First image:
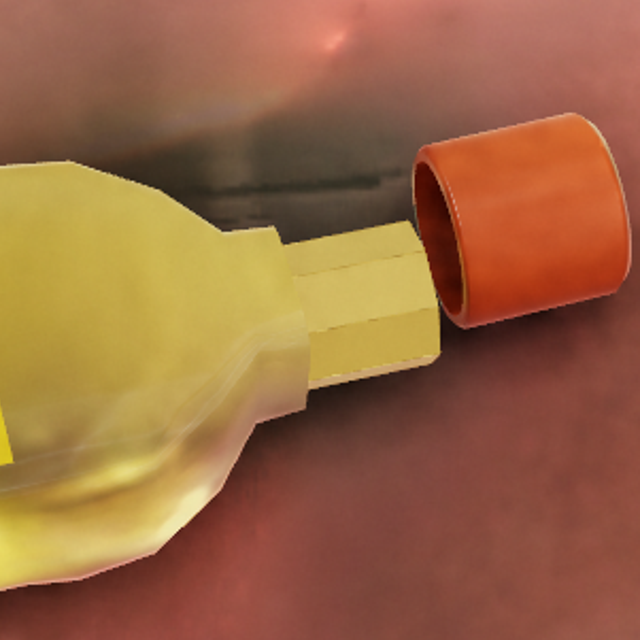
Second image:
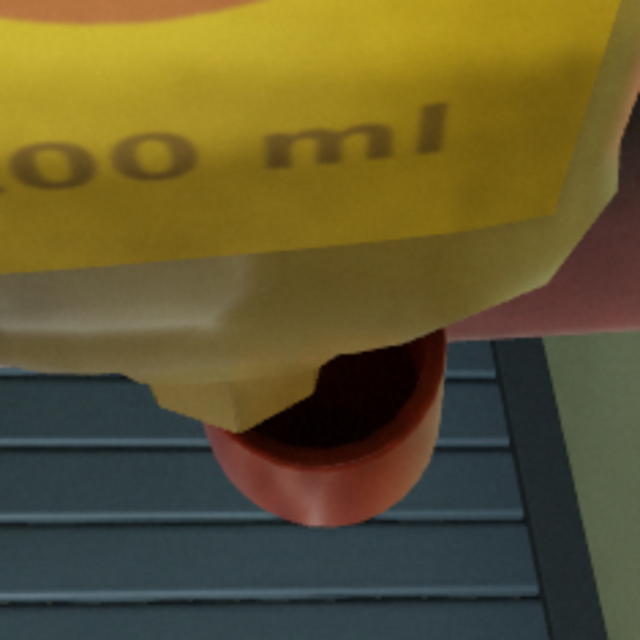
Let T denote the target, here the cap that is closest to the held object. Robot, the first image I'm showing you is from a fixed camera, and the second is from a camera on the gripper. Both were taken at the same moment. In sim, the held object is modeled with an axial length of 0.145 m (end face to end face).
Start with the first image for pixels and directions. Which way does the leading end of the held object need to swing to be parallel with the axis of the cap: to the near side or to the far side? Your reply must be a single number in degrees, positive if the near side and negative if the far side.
1
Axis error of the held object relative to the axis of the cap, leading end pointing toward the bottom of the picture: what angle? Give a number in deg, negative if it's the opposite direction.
2
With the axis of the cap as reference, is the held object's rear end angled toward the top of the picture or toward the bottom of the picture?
Up
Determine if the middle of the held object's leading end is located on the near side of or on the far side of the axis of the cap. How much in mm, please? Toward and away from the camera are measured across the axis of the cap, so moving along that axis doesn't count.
3 mm to the near side
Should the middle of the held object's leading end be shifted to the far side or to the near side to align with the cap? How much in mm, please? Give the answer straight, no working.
3 mm to the far side
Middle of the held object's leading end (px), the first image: [419, 292]
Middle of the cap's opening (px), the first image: [438, 239]
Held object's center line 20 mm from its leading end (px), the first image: [238, 329]
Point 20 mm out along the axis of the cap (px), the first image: [260, 280]
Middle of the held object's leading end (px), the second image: [228, 322]
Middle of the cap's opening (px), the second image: [311, 330]
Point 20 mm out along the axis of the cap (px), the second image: [300, 232]
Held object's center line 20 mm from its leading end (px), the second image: [211, 227]
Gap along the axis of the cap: 4 mm
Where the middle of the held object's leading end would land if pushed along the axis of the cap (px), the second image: [232, 339]
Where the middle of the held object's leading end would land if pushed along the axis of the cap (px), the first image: [455, 283]
